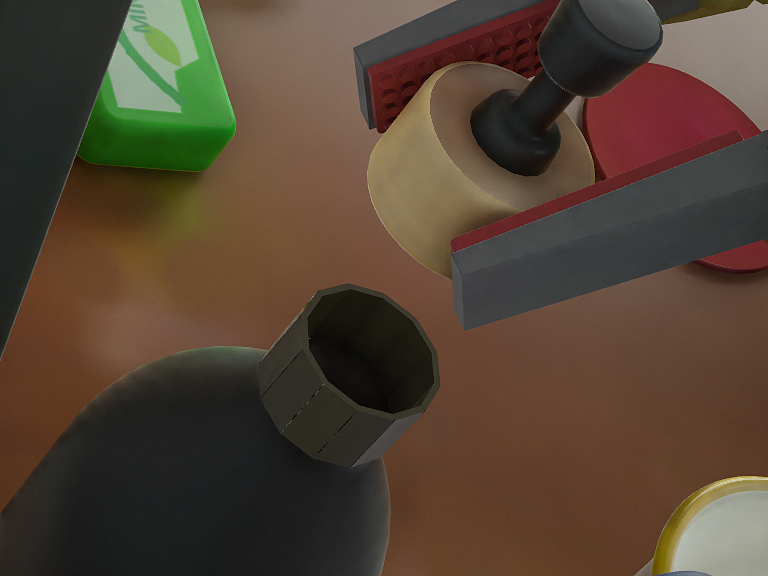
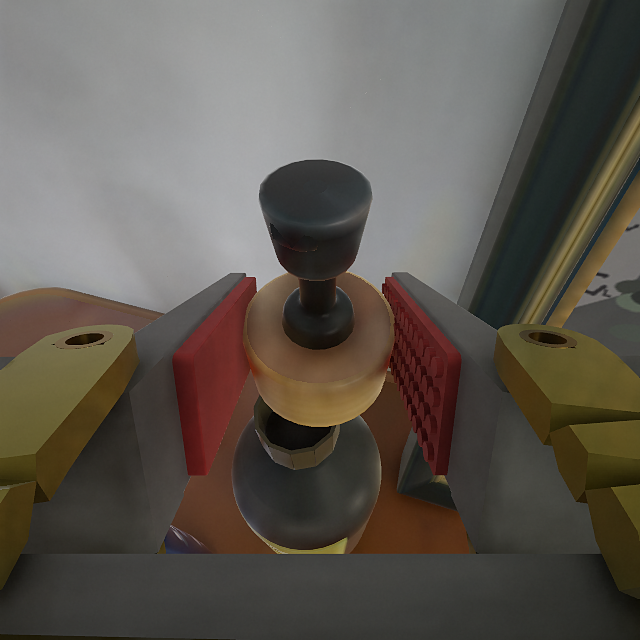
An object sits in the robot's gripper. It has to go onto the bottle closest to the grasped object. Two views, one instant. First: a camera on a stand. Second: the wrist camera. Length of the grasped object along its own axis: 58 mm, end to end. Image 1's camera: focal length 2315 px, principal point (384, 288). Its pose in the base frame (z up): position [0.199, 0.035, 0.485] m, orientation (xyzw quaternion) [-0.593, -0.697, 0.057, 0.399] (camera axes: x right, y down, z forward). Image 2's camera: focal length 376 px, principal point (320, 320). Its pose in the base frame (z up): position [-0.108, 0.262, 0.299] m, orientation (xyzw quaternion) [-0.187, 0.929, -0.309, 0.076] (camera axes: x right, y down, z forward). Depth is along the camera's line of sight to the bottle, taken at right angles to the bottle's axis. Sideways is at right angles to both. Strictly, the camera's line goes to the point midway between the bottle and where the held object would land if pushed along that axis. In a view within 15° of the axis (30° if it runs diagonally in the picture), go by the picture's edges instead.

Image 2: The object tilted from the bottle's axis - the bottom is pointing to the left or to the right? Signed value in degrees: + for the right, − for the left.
-1

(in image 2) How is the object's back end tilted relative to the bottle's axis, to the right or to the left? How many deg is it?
1° right

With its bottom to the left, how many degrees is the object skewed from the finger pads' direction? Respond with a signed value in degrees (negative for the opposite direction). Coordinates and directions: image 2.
0

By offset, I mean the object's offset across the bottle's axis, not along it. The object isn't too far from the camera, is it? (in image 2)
No, it isn't.

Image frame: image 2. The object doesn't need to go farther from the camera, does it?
Yes, it does.

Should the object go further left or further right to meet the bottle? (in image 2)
left

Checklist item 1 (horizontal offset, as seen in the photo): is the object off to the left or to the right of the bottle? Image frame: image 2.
Right
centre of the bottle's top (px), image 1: (371, 351)
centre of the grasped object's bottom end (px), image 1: (451, 209)
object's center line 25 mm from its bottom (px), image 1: (519, 128)
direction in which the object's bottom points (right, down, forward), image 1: [-0.48, 0.56, 0.67]
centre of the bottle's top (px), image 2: (296, 410)
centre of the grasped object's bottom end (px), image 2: (319, 365)
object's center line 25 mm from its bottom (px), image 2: (318, 311)
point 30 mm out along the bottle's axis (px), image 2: (288, 369)
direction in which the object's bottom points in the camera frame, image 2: [0.01, 0.61, 0.79]
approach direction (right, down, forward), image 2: [0.03, 0.60, 0.80]
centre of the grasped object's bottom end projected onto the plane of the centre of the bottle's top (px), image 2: (322, 414)
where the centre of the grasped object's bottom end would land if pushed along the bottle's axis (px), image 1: (361, 310)

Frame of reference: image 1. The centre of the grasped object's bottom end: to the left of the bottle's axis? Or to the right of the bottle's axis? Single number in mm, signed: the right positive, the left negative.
-6.8

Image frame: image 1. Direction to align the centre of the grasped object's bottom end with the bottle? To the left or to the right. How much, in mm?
6.8 mm right

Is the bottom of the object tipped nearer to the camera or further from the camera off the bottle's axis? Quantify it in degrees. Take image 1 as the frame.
0°
